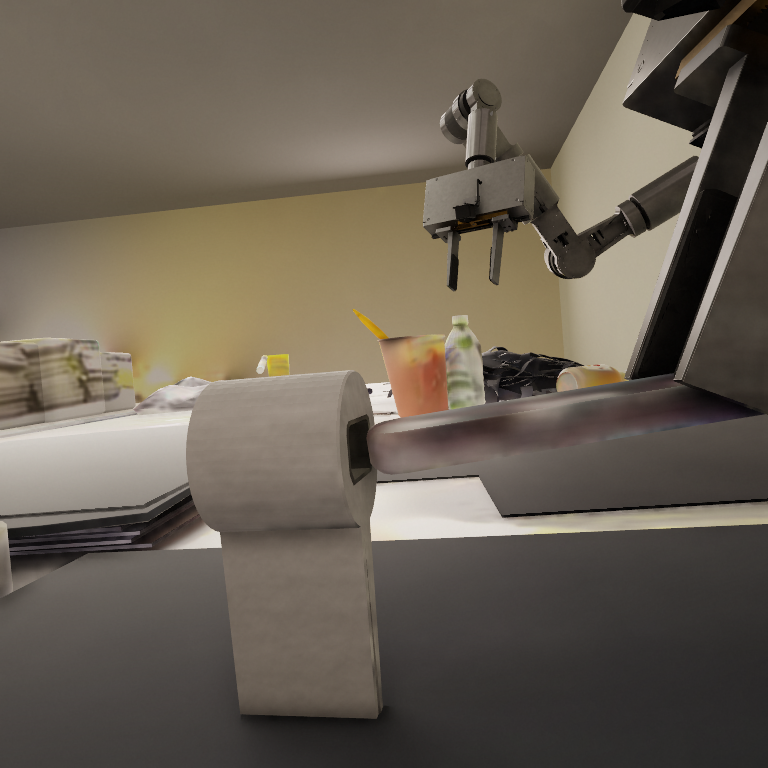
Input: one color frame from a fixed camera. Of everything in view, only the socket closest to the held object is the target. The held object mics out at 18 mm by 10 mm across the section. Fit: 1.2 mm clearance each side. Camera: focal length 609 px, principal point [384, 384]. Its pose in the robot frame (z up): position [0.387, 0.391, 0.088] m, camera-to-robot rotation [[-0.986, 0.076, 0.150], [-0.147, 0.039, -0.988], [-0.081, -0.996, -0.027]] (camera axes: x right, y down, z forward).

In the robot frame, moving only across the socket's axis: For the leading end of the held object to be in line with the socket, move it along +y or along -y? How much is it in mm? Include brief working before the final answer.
Move down in the image ≈ -0.5 mm, along [0.01, 0.13, -0.99]
Move farther from the camera ≈ -3.6 mm, along [-0.04, -0.99, -0.13]
y: -0.5 × 0.13 + -3.6 × -0.99 = 3.5 mm
Final answer: +y, 3.5 mm
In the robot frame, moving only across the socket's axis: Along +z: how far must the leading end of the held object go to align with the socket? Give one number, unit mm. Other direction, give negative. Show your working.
Move down in the image ≈ -0.5 mm, along [0.01, 0.13, -0.99]
Move farther from the camera ≈ -3.6 mm, along [-0.04, -0.99, -0.13]
z: -0.5 × -0.99 + -3.6 × -0.13 = 1.0 mm
Final answer: +1.0
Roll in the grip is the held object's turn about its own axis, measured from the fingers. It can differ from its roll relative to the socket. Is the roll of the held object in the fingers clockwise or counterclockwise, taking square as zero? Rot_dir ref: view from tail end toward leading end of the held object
counterclockwise
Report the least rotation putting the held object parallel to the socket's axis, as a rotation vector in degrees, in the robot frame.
[0, -5, -12]
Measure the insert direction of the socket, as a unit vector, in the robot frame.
[1.00, -0.05, 0.00]
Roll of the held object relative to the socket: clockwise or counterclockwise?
counterclockwise
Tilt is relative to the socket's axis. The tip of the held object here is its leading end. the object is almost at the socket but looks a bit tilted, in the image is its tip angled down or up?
its tip is angled down.
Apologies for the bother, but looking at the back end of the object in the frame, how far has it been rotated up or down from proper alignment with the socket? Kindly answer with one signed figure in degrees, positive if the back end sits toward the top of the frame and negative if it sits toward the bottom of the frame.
+6°
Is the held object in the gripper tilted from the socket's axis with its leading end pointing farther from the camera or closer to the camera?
closer
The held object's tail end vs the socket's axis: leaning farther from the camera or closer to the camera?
farther
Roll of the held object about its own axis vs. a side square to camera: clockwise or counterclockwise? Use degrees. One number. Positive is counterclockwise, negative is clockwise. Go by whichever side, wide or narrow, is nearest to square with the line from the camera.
+15
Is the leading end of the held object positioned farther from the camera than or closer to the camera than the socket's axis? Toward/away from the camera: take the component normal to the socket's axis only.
farther
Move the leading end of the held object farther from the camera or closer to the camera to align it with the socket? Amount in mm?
closer, 3.6 mm
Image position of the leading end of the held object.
[368, 449]
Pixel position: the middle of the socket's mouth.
[360, 447]
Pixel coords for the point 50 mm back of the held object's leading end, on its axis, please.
[571, 416]
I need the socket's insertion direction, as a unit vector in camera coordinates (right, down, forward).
[-0.98, 0.07, 0.19]
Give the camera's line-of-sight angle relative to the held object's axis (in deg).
88°
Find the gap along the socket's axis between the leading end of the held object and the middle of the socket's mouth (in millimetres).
1.0 mm
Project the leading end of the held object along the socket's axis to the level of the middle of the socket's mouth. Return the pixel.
[364, 449]
